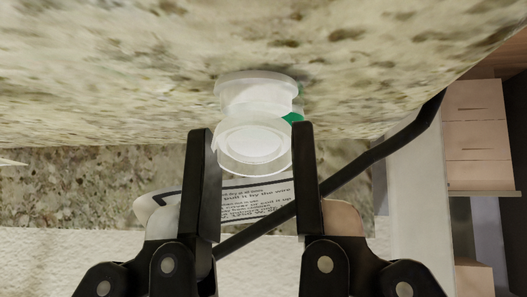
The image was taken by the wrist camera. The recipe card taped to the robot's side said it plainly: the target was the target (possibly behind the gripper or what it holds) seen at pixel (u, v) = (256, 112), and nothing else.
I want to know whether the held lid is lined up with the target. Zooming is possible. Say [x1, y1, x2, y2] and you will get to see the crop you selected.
[170, 80, 300, 210]
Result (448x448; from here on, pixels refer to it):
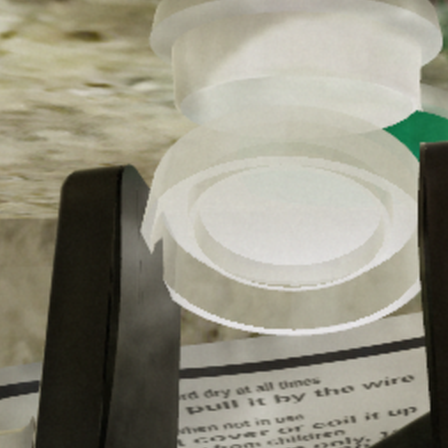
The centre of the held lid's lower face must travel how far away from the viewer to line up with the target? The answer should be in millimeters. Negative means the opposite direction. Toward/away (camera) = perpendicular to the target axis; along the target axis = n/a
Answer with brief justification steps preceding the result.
Leading end at [290, 203], target at [296, 110]
Gap along the axis ≈ 10.0 mm
Pushed straight on, it lands at [291, 116]
Its miss has a component of 5.7 px away from the viewer
Scale that way ≈ 2.47 px/mm
Offset = 5.7 / 2.47 = 2.3 mm
Final answer: -2.3
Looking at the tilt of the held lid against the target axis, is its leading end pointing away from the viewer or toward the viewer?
away
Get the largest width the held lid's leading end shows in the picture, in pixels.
279
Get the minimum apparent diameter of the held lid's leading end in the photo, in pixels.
177
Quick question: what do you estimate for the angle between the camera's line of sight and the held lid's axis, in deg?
52
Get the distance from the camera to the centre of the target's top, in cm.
10.7 cm
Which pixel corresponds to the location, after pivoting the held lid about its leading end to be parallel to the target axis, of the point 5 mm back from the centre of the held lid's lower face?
[290, 248]
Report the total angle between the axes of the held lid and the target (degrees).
28
